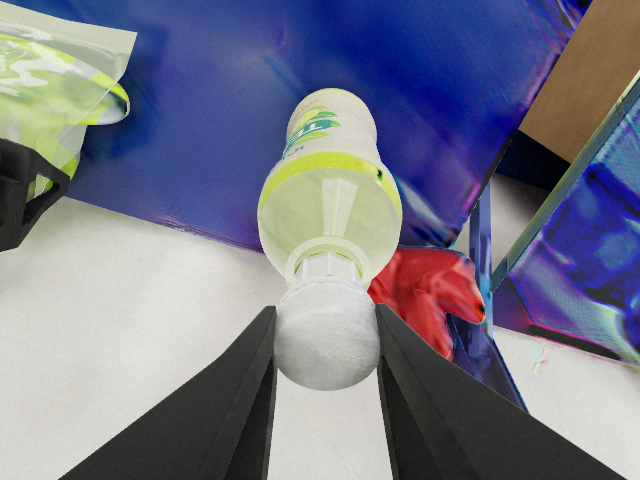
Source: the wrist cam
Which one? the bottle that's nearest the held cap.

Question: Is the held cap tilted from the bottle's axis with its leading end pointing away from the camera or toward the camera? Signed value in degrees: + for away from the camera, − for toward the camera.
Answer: +4
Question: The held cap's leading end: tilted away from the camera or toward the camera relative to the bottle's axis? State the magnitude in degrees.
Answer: away, 4 degrees
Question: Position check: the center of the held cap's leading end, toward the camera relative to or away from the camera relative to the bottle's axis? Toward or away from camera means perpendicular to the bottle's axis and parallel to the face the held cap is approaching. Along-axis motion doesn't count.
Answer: toward
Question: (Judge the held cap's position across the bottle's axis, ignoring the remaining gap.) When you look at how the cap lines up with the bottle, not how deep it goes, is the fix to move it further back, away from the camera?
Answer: Yes
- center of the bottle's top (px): (327, 300)
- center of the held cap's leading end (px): (326, 317)
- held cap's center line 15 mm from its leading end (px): (326, 351)
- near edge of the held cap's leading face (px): (326, 275)
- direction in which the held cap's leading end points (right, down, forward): [0.01, -0.46, 0.89]
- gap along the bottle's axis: 10 mm
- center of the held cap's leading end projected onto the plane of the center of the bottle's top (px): (326, 297)
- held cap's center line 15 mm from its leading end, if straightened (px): (326, 354)
